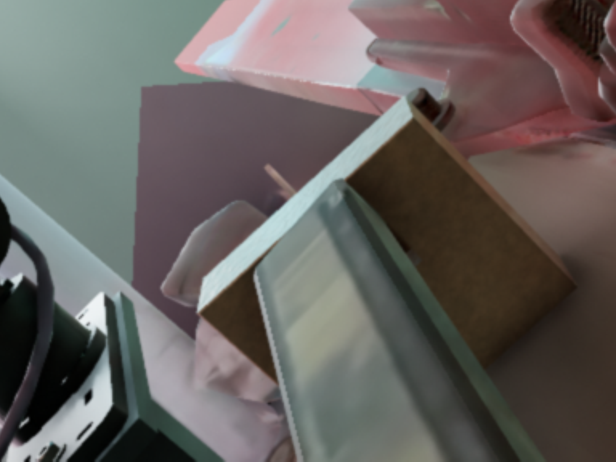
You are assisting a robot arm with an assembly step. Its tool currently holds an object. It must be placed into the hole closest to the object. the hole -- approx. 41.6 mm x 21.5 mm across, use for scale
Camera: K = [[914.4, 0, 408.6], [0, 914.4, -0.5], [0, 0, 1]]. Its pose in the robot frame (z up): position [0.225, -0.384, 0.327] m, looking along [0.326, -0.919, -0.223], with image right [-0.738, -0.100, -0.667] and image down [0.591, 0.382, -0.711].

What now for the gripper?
Tilt the object's rear end 11.9° to the left and 5.2° away from the viewer, pivoting on its leading end. Roll it 2.1° clockwise, as seen from its rear end. Shift the object 7 mm to the right and 16 mm away from the viewer. Then push it straight in.
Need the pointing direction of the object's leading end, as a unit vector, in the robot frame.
[0.50, -0.87, 0.06]
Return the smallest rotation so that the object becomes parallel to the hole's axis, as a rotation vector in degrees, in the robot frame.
[3, 1, -13]
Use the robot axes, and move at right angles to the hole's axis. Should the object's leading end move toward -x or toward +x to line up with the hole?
+x
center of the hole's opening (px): (345,283)
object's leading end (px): (314,242)
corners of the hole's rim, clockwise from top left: (265,307), (373,209), (423,259), (317,354)
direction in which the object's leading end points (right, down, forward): [-0.32, -0.08, 0.94]
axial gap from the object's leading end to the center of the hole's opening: 4 mm
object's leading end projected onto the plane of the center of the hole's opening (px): (314,235)
